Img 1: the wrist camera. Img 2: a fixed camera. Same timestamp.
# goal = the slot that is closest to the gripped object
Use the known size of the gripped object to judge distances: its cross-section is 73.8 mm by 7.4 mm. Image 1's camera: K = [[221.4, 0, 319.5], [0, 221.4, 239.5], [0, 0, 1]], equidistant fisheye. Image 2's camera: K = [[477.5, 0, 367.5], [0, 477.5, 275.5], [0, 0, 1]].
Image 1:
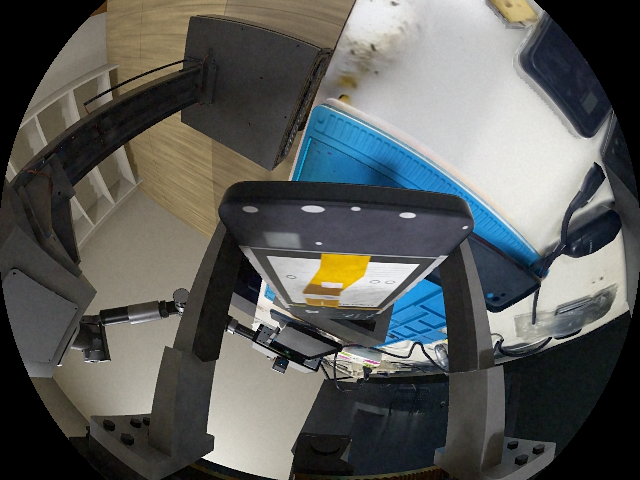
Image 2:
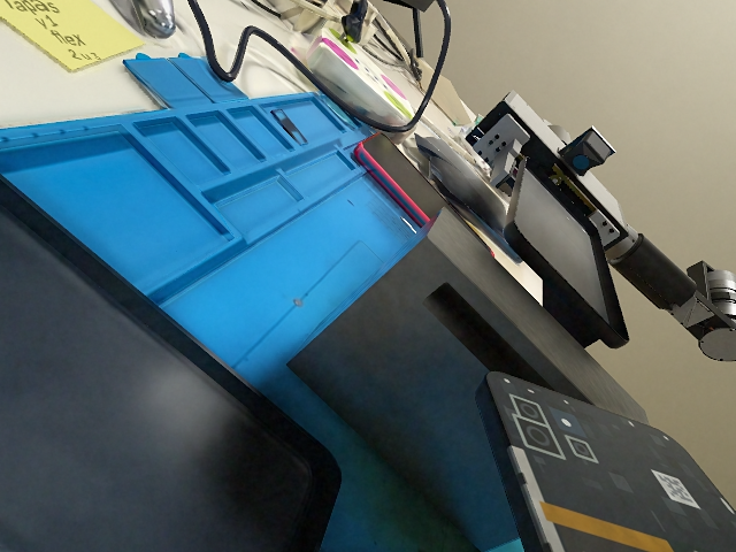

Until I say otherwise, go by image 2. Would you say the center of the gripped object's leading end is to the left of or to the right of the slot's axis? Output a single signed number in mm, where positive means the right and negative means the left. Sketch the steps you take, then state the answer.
Leading end at (574, 408), slot at (508, 366)
Gap along the axis ≈ 20.6 mm
Pushed straight in, it lands at (569, 372)
Its miss has a component of 61.7 px to the right
Scale that way ≈ 2.9 px/mm
Offset = 61.7 / 2.9 = 21.3 mm
Final answer: 21.3

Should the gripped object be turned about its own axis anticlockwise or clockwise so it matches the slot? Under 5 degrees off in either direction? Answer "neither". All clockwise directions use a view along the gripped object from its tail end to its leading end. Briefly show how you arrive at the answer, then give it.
Across its leading end, its midline runs from (567, 416) to (580, 399)
Matched to the slot, that would run from (565, 415) to (583, 401)
So it's rolled about 19° anticlockwise
Final answer: Clockwise

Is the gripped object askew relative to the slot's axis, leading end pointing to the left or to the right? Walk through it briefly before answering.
Leading end at (574, 408)
30 mm back along its center line: (619, 485)
If it were straight, that would be at (582, 479)
The difference has a component of 37.9 px to the right
At about 4.18 px/mm, that's 37.9 / 4.18 = 9.1 mm
Its tail end leans asin(9.1 / 30) = 18° that way, so its leading end points to the left
Final answer: Left

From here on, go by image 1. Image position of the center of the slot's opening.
(342, 312)

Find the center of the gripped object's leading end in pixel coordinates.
(332, 314)

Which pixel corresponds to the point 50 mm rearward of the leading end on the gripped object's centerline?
(334, 302)

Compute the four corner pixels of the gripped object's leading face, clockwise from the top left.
(296, 308), (367, 312), (367, 320), (295, 315)

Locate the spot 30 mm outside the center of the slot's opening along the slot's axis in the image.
(355, 303)

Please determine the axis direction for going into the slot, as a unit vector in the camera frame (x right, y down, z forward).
[-0.28, 0.53, 0.80]

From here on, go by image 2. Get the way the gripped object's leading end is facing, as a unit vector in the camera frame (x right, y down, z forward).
[-0.01, -0.43, 0.90]

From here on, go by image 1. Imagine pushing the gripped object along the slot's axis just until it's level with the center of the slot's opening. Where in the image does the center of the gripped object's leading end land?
(325, 319)

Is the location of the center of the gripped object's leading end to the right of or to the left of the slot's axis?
Left

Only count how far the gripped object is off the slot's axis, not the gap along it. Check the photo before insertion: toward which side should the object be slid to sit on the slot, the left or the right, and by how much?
The right, 19.3 mm
